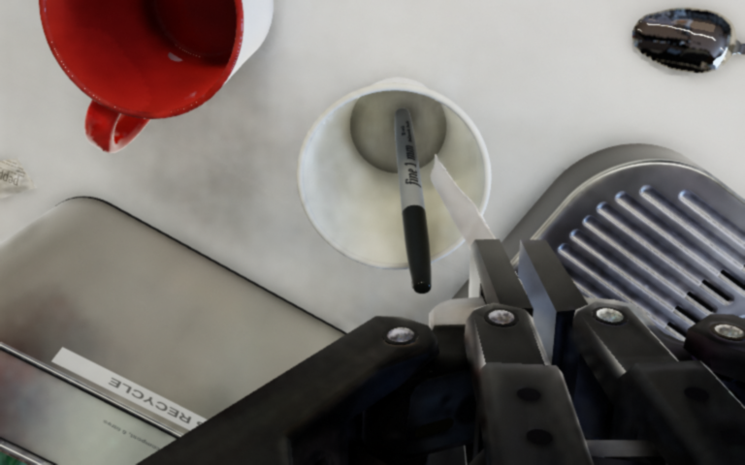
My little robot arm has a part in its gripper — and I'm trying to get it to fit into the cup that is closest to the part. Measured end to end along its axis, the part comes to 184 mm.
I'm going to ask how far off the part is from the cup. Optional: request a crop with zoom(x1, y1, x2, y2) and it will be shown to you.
zoom(150, 0, 600, 450)
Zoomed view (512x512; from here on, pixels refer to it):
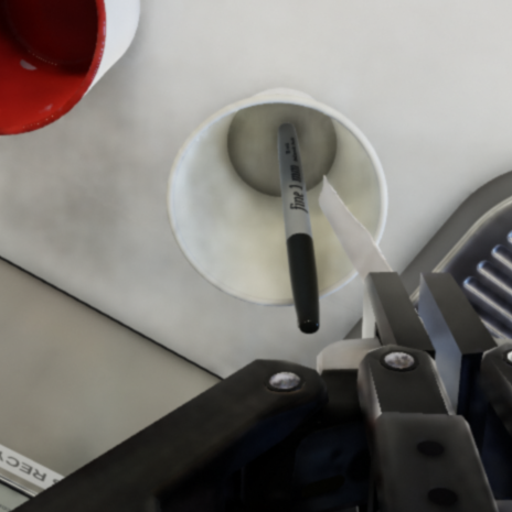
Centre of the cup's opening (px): (275, 206)
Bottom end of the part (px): (324, 193)
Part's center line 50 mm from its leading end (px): (339, 219)
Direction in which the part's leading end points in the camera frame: [-0.01, -0.26, 0.97]
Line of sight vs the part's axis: 12°
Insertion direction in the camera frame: [0.05, -0.36, 0.93]
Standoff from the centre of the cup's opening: 0.1 cm
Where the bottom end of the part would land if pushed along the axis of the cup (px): (324, 193)
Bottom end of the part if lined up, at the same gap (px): (275, 207)
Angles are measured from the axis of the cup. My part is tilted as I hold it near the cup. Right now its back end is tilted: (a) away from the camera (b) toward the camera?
b
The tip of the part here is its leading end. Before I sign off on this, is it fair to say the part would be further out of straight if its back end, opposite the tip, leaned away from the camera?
No
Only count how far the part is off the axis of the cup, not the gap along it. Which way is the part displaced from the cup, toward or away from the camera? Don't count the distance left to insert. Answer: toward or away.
toward
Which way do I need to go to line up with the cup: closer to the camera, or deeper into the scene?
Deeper into the scene.
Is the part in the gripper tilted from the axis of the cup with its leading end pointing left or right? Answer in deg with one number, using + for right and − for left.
-4
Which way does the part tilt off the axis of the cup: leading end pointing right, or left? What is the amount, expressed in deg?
Left, 4°
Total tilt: 7°
